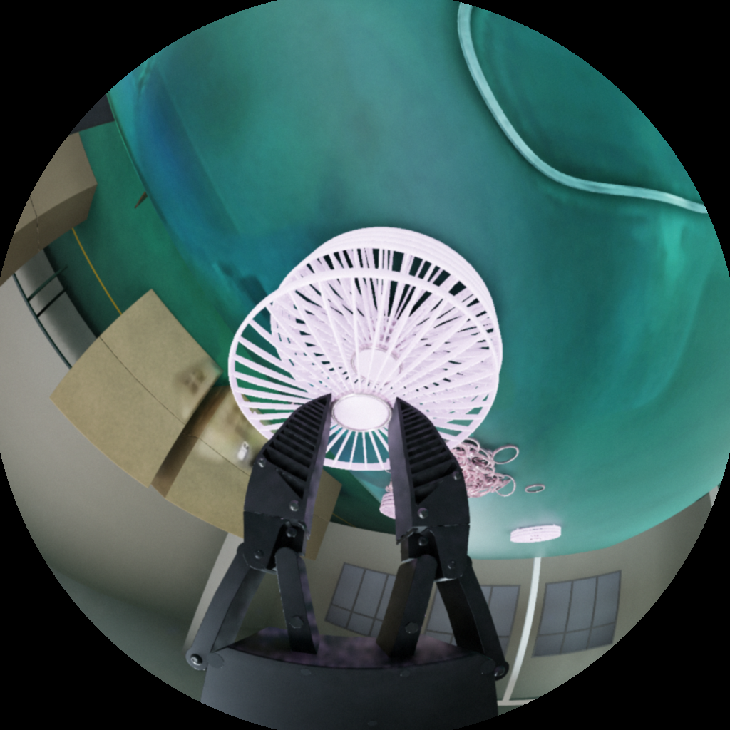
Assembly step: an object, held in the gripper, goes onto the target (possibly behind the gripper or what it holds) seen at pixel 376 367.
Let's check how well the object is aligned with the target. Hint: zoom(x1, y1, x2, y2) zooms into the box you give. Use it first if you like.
zoom(210, 80, 630, 500)
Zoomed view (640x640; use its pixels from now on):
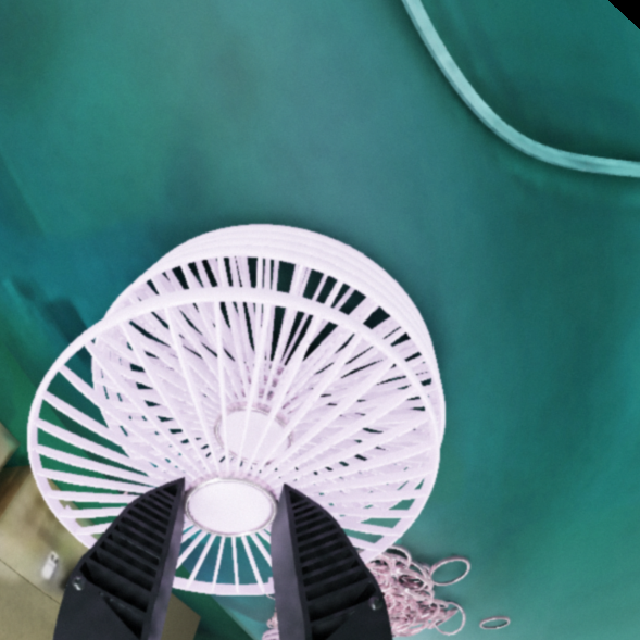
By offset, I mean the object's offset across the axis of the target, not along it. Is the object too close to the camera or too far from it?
Too far
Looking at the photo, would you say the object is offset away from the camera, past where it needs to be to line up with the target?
Yes
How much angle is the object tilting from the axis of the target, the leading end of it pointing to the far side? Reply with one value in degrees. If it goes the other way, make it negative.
8.5
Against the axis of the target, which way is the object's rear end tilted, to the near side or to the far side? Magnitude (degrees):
8.5 degrees to the near side
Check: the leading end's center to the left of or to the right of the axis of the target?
Left
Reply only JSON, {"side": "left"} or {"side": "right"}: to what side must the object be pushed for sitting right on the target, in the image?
{"side": "right"}
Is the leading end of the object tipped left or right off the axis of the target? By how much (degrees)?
12.1 degrees left
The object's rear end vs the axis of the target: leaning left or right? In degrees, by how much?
12.1 degrees right
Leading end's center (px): (231, 483)
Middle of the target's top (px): (252, 438)
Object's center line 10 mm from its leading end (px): (230, 505)
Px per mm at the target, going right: 2.7
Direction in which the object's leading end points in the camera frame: [0.03, -0.65, 0.76]
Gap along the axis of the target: 20.8 mm
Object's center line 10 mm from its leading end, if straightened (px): (223, 506)
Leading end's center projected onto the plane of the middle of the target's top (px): (246, 441)
